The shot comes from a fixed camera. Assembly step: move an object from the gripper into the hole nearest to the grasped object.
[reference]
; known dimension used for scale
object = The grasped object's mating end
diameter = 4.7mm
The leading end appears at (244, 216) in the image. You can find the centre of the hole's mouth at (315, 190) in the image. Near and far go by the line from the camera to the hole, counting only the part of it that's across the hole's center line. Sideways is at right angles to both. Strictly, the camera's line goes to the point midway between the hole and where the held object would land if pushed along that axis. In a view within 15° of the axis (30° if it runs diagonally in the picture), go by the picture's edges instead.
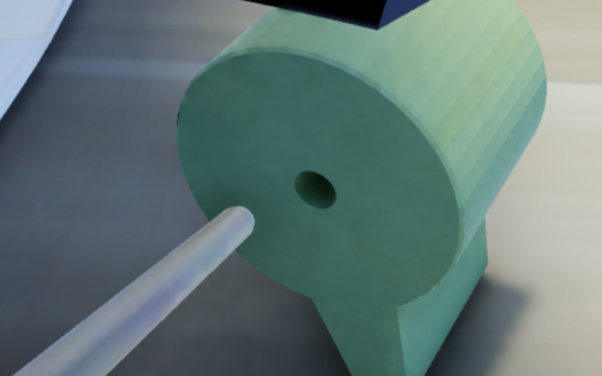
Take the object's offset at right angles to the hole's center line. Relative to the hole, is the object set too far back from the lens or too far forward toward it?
Too far forward toward the lens, 8.0 mm.
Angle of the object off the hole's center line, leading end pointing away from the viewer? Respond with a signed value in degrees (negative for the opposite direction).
+9
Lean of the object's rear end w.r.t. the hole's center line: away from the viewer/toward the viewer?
toward
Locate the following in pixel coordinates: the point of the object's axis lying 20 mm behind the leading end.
(146, 302)
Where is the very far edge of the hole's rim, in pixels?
(304, 201)
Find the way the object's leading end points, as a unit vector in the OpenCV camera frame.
[0.27, -0.45, 0.85]
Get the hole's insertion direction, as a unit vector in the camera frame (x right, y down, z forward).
[0.31, -0.59, 0.75]
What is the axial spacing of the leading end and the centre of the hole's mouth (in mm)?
18.0
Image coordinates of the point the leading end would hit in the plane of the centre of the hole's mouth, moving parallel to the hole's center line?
(315, 135)
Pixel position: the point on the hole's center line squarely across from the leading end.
(247, 272)
